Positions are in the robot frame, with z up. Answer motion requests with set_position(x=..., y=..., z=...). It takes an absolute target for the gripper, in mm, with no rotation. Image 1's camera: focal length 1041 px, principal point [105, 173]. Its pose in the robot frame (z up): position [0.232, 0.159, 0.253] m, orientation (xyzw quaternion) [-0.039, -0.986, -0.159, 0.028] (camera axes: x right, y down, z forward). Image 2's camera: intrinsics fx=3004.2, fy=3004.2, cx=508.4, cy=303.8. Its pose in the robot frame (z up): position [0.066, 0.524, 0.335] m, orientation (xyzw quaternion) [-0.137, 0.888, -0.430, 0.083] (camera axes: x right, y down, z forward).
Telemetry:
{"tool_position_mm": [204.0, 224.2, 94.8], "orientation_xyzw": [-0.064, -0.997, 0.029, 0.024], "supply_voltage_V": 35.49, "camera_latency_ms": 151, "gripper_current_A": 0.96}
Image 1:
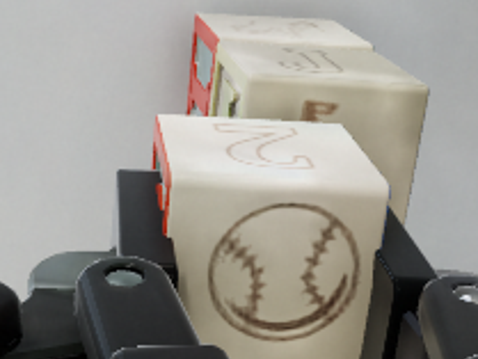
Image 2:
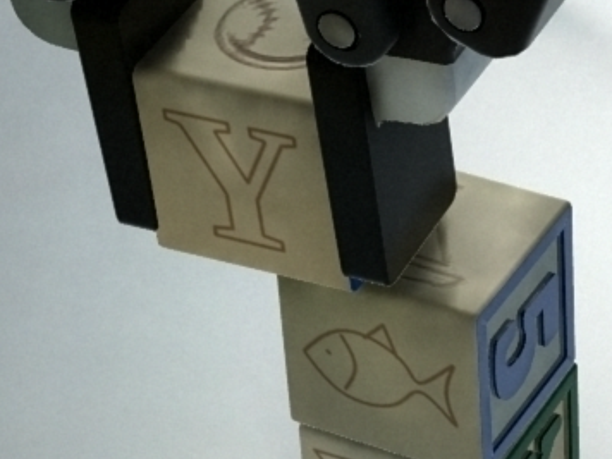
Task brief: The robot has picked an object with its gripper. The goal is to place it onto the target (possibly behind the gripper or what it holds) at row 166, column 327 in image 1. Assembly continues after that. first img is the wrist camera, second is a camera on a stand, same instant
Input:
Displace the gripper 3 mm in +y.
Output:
set_position(x=204.0, y=227.2, z=94.8)
